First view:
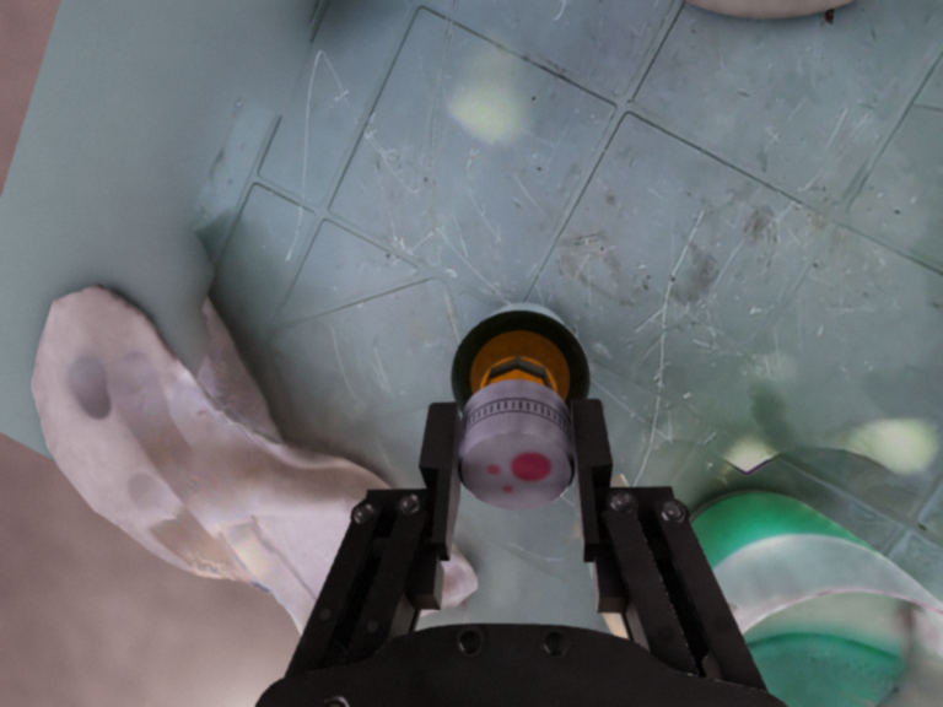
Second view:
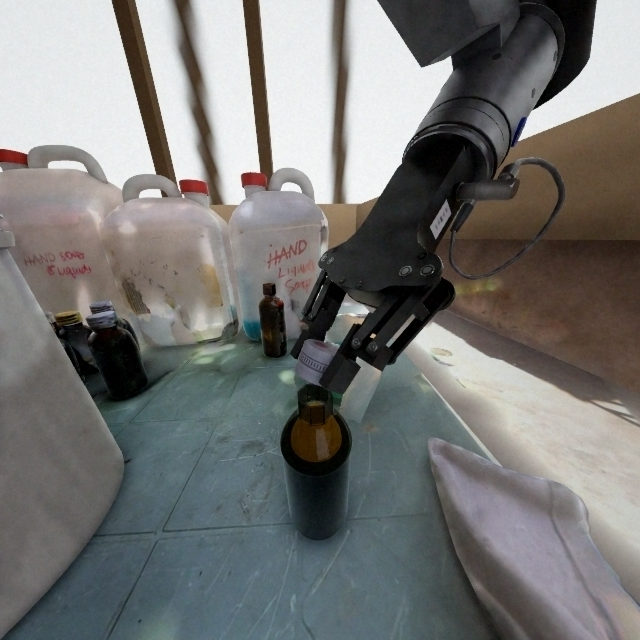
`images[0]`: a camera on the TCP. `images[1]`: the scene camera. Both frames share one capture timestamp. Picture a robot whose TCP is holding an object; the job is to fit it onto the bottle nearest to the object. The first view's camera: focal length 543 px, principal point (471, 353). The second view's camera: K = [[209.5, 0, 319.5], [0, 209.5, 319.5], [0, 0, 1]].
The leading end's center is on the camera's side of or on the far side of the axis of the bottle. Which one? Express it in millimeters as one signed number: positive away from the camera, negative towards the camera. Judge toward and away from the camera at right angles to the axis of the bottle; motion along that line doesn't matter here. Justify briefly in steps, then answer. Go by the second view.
The second view: leading end at (316, 374), bottle at (315, 394)
The first view: leading end at (515, 422), bottle at (517, 404)
Let g be the gap along the axis, d the offset away from the second view's camera, and s the offset to the right in the second view
s ≈ 1.4 mm
In the second view it looks 11.3 mm out along the axis: 0.75 g + 0.66 d = 11.3
In the first view it looks 0.3 mm across the axis (right is positive): 0.93 d - 0.37 s = 0.3
Solving: g = 14.3 mm, d = 0.9 mm
Answer: +0.9
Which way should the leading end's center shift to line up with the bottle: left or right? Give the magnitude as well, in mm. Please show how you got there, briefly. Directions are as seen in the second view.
Leading end at (316, 374), bottle at (315, 394)
Gap along the axis ≈ 14.2 mm
Pushed straight on, it lands at (317, 393)
Its miss has a component of 2.1 px right
Scale that way ≈ 1.55 px/mm
Offset = 2.1 / 1.55 = 1.4 mm
Answer: 1.4 mm left
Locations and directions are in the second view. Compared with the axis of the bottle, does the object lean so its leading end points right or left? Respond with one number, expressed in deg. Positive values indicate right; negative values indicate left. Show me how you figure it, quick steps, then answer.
Leading end at (316, 374)
10 mm back along its center line: (322, 360)
If it were straight, that would be at (316, 361)
The difference has a component of 6.0 px right
At about 1.64 px/mm, that's 6.0 / 1.64 = 3.7 mm
Its rear end leans asin(3.7 / 10) = 22° that way, so its leading end points left
Answer: -22
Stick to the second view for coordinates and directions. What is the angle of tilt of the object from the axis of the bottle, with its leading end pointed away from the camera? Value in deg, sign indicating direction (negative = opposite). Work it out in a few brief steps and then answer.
Leading end at (316, 374)
10 mm back along its center line: (322, 360)
If it were straight, that would be at (316, 361)
The difference has a component of 2.0 px away from the camera
At about 0.9 px/mm, that's 2.0 / 0.9 = 2.2 mm
Its rear end leans asin(2.2 / 10) = 13° that way, so its leading end points towards the camera
Answer: -13
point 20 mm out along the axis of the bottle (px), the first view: (514, 422)
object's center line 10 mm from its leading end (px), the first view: (515, 448)
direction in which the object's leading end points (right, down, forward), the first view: [0.07, -0.55, 0.83]
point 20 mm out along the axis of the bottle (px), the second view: (314, 367)
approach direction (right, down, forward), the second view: [0.02, 0.93, 0.37]
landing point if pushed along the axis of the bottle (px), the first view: (517, 409)
